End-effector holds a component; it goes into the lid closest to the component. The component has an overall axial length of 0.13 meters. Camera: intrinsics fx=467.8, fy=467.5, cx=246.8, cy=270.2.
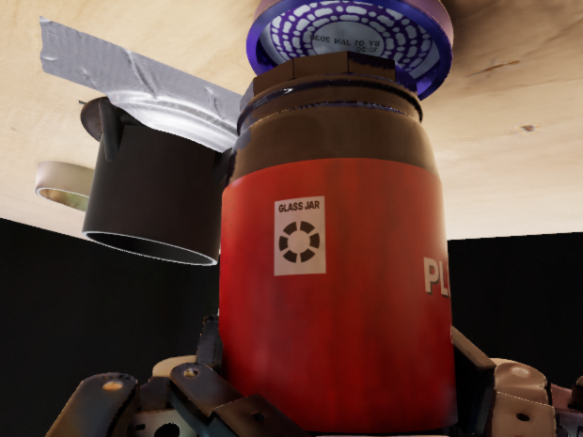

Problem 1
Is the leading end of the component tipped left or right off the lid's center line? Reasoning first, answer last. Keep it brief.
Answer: Leading end at (325, 101)
50 mm back along its center line: (328, 242)
If it were straight, that would be at (301, 240)
The difference has a component of 27.1 px right
At about 3.03 px/mm, that's 27.1 / 3.03 = 8.9 mm
Its tail end leans asin(8.9 / 50) = 10° that way, so its leading end points left
Final answer: Left

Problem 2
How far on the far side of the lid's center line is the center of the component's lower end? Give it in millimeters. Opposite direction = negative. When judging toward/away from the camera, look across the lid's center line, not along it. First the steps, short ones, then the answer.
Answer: Leading end at (325, 101), lid at (343, 64)
Gap along the axis ≈ 9.5 mm
Pushed straight in, it lands at (330, 76)
Its miss has a component of 13.3 px farther from the camera
Scale that way ≈ 1.67 px/mm
Offset = 13.3 / 1.67 = 8.0 mm
Final answer: +8.0

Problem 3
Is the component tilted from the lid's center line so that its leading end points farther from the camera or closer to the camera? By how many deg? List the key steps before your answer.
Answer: If it were straight, the component would be seen about 62° from end-on
It's seen about 61° from end-on
Its tail end leans 62 - 61 = 1° closer to the camera, so its leading end points farther from the camera
Final answer: Farther, 1°

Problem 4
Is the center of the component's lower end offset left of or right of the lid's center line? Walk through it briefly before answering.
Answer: Leading end at (325, 101), lid at (343, 64)
Gap along the axis ≈ 9.5 mm
Pushed straight in, it lands at (330, 76)
Its miss has a component of 11.1 px left
Scale that way ≈ 2.95 px/mm
Offset = 11.1 / 2.95 = 3.8 mm
Final answer: Left
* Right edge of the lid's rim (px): (436, 76)
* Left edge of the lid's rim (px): (255, 54)
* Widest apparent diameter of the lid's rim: 183 px
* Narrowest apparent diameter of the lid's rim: 107 px
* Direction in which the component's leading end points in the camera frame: [0.01, -0.99, 0.16]
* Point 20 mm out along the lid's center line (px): (333, 121)
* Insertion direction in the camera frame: [0.19, -0.98, 0.12]
